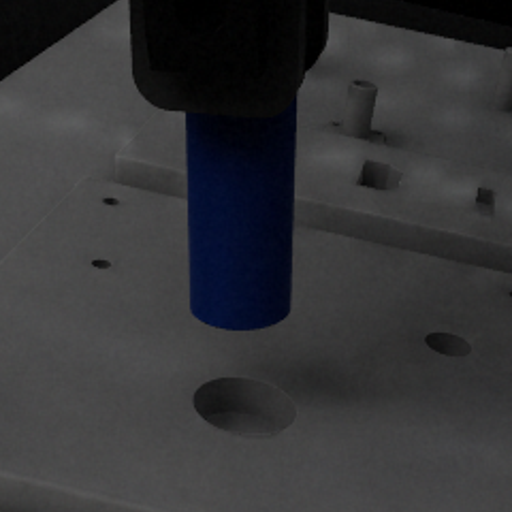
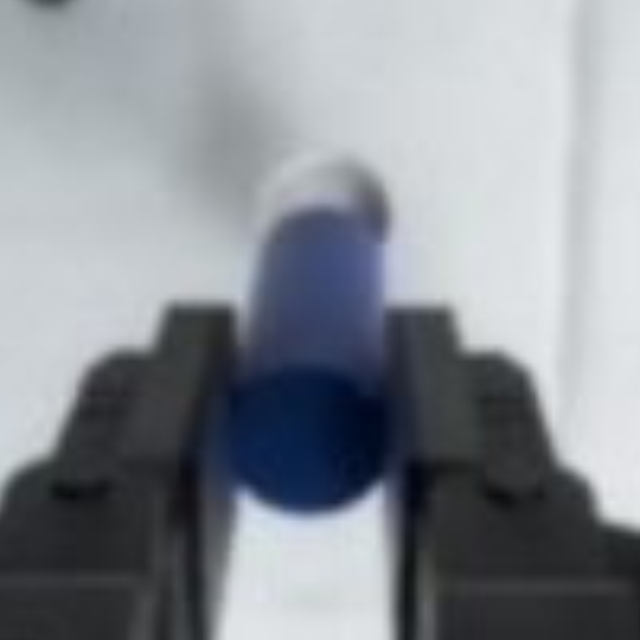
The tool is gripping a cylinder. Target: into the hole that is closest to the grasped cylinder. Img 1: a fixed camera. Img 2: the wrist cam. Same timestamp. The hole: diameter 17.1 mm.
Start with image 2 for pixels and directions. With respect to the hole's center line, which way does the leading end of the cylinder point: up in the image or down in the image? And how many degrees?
8° up

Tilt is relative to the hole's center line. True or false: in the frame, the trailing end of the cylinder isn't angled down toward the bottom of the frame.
False

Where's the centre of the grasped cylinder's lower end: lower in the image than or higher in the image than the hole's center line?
Lower

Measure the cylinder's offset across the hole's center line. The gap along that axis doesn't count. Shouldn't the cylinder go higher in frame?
Yes
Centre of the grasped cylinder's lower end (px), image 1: [240, 309]
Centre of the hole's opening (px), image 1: [245, 404]
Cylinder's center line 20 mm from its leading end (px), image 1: [240, 187]
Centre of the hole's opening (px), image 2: [323, 215]
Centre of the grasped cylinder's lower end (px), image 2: [320, 266]
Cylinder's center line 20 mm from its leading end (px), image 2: [315, 328]
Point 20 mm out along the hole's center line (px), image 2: [323, 245]
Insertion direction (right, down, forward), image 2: [-0.04, -0.16, 0.99]
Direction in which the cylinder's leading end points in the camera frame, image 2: [-0.01, -0.30, 0.95]
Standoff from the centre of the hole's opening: 17.1 mm
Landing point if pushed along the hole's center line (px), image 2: [321, 239]
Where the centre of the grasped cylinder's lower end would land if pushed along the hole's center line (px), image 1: [226, 399]
